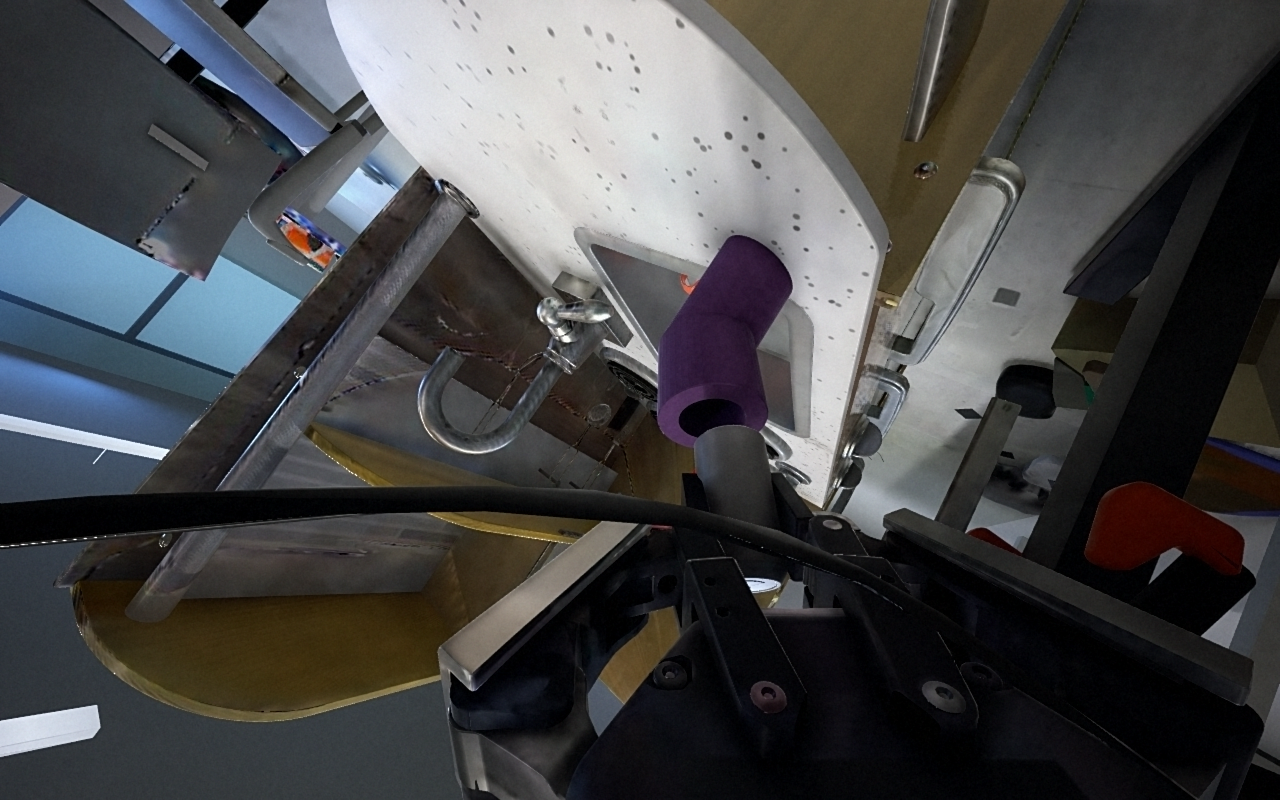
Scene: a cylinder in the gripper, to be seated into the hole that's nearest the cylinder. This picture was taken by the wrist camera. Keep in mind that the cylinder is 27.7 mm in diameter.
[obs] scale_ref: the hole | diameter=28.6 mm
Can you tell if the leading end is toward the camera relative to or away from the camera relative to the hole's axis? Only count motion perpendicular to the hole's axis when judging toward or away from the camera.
Toward
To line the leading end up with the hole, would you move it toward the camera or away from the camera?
Away
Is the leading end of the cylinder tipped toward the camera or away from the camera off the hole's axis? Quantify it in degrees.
Toward, 4°
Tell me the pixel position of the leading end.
(728, 440)
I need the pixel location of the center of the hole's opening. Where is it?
(712, 420)
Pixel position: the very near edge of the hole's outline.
(709, 398)
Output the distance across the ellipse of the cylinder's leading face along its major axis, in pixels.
69 px
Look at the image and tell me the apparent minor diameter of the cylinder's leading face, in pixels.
34 px
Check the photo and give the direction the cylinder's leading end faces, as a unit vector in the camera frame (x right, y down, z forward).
[0.01, -0.81, 0.58]
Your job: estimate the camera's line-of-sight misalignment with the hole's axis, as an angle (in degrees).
53°
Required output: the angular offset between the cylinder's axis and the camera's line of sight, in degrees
60°
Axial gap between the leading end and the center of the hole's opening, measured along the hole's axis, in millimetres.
13 mm
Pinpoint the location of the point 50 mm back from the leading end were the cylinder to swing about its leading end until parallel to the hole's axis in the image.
(743, 568)
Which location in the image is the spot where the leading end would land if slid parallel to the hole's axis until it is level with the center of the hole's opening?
(725, 414)
